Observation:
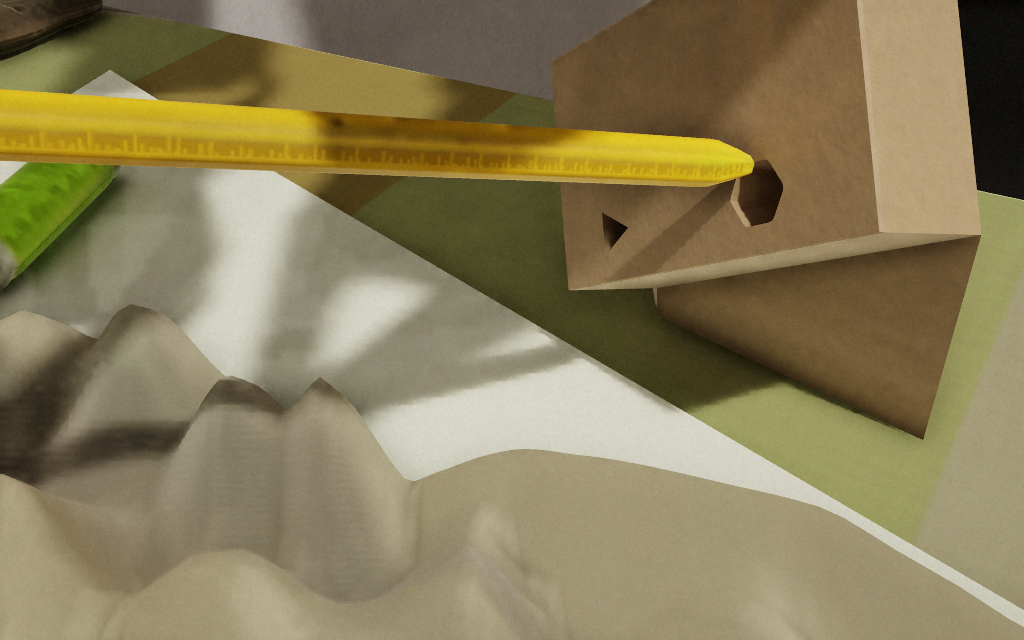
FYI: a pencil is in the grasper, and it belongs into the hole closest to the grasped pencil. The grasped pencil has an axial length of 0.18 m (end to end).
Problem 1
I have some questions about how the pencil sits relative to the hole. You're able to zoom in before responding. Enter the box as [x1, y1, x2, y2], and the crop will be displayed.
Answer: [600, 90, 830, 320]
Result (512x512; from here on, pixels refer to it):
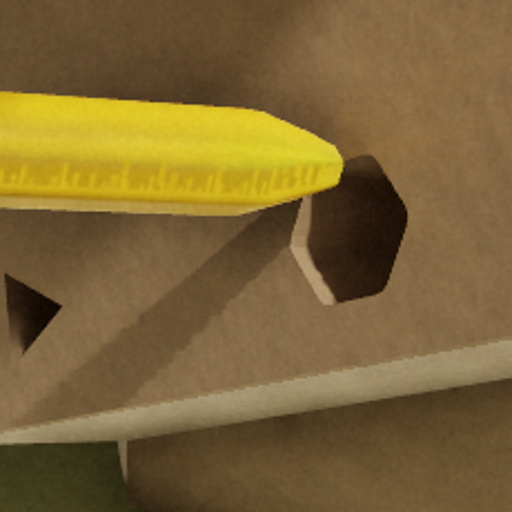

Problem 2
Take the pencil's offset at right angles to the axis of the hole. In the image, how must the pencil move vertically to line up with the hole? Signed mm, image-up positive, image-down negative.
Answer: -4 mm

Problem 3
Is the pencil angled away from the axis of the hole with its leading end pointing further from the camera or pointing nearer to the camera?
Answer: Nearer

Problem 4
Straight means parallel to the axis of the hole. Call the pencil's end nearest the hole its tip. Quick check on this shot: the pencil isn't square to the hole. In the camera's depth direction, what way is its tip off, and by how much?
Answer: Toward the camera, 6°

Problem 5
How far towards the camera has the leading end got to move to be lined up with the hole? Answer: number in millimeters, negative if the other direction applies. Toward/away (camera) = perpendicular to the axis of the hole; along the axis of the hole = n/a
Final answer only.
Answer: 1

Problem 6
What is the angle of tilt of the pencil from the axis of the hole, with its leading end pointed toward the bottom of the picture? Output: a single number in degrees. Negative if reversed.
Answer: -1

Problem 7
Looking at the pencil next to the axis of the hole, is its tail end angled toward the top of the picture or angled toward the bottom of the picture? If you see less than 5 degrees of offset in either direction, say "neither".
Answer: neither

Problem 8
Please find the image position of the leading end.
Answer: (331, 168)

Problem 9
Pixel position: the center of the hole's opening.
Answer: (347, 230)

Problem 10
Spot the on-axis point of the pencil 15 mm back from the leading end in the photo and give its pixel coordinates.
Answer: (167, 159)

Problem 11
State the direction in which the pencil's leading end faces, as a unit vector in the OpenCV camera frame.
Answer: [0.90, -0.04, 0.44]

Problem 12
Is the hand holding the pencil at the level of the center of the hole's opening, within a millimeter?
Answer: Yes

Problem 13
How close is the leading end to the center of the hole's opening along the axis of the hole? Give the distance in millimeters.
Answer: 1 mm

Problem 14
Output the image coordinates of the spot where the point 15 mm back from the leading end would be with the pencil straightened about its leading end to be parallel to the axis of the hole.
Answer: (182, 155)

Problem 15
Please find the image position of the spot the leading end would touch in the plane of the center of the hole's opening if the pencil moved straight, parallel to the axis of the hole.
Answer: (339, 168)
